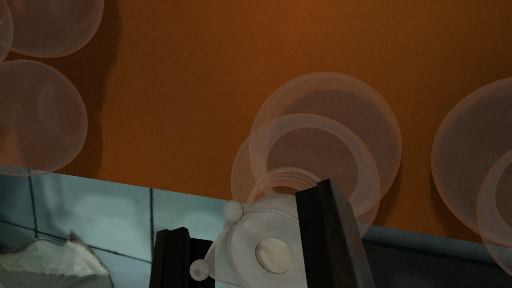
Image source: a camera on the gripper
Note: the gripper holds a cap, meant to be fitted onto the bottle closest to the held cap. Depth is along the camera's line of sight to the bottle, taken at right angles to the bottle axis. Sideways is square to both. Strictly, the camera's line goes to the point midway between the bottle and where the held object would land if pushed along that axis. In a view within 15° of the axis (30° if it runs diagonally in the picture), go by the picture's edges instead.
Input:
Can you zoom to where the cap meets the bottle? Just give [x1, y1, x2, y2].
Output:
[220, 128, 380, 288]
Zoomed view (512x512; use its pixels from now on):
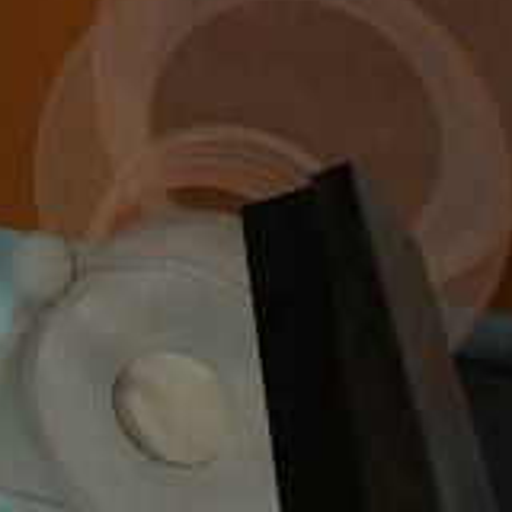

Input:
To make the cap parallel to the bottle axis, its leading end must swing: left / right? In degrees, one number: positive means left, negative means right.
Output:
3.9

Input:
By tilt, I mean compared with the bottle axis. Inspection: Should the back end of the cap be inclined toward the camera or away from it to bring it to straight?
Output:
The back end should be inclined 3.3° away from the camera.

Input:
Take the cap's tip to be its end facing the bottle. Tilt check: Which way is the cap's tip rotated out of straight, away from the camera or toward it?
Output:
The tip is rotated 3.3° away from the camera.

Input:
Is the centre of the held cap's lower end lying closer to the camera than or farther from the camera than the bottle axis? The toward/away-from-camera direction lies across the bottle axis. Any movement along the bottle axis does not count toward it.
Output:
Farther

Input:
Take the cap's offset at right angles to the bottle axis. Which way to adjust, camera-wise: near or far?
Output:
Near.

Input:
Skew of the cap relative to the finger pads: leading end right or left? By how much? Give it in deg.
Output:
Right, 1.3°
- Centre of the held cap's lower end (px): [207, 354]
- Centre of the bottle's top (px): [207, 301]
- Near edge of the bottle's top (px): [262, 188]
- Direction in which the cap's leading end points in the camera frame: [0.34, -0.20, 0.92]
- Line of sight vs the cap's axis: 30.3°
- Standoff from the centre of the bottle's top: 8 mm
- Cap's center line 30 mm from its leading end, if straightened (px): [139, 499]
